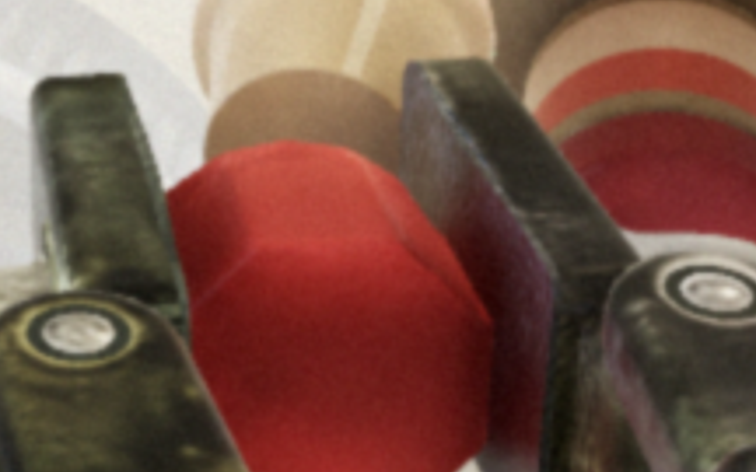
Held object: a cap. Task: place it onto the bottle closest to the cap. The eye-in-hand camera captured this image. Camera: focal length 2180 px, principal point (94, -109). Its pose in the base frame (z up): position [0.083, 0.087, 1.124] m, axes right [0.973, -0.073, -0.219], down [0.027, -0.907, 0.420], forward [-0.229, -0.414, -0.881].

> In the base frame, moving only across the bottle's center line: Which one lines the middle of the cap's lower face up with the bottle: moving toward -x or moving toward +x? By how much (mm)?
+x, 0.1 mm
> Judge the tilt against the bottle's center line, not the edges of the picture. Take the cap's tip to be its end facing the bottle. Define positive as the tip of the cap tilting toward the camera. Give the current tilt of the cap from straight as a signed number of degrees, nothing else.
-10.1
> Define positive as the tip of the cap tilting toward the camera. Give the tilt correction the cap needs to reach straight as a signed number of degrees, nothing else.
10.1
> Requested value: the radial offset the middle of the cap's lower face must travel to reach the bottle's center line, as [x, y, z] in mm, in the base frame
[0.1, 0.5, 0.0]
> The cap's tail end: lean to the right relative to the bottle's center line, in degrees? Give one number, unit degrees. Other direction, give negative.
17.5
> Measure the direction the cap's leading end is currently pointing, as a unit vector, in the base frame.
[-0.33, -0.09, -0.94]
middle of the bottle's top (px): (311, 164)
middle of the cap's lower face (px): (281, 288)
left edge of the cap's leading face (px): (121, 268)
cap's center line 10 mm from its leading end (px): (308, 359)
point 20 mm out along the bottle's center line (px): (274, 312)
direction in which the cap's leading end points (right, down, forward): [-0.11, -0.32, 0.94]
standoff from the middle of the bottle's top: 16.2 mm
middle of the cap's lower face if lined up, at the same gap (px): (282, 282)
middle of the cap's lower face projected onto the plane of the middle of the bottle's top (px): (310, 170)
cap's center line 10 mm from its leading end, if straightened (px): (260, 372)
